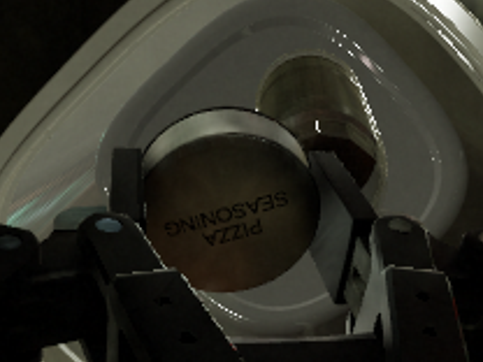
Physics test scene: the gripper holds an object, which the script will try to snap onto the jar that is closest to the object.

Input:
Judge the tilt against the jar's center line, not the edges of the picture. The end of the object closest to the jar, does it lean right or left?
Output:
It leans left.
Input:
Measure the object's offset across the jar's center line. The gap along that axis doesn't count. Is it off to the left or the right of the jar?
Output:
left
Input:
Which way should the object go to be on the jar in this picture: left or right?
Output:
right
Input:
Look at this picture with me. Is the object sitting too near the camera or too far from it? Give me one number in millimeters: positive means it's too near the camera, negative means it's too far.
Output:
+11.8 mm
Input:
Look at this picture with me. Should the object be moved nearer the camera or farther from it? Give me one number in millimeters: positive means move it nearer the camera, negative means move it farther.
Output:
-11.8 mm
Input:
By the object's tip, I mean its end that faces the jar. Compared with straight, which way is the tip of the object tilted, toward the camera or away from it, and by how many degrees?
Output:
Toward the camera, 4°
